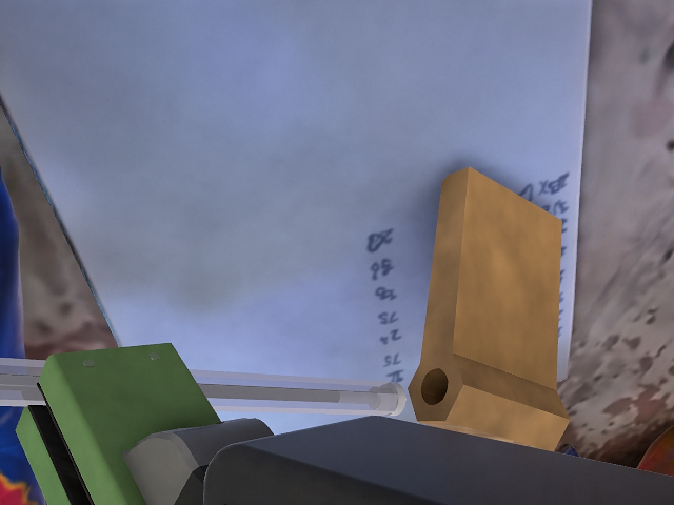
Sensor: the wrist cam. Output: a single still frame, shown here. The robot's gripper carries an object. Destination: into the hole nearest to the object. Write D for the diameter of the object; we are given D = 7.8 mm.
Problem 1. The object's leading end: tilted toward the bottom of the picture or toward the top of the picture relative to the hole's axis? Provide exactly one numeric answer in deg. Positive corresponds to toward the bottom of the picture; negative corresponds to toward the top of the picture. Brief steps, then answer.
Leading end at (396, 399)
50 mm back along its center line: (206, 390)
If it were straight, that would be at (212, 345)
The difference has a component of 45.0 px toward the bottom of the picture
At about 5.18 px/mm, that's 45.0 / 5.18 = 8.7 mm
Its back end leans asin(8.7 / 50) = 10° that way, so its leading end points toward the top of the picture
So: -10
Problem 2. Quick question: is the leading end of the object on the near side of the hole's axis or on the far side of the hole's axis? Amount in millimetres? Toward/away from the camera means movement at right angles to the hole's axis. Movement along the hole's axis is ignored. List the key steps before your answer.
Leading end at (396, 399), hole at (434, 386)
Gap along the axis ≈ 14.7 mm
Pushed straight in, it lands at (440, 411)
Its miss has a component of 12.1 px to the near side
Scale that way ≈ 2.81 px/mm
Offset = 12.1 / 2.81 = 4.3 mm
So: near side, 4.3 mm
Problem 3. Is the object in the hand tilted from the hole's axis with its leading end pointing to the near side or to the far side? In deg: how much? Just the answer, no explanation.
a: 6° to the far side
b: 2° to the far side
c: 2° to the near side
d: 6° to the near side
b
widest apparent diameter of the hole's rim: 38 px
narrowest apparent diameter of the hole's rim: 26 px
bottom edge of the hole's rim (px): (429, 405)
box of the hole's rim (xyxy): [420, 368, 448, 405]
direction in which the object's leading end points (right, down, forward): [0.79, 0.16, 0.59]
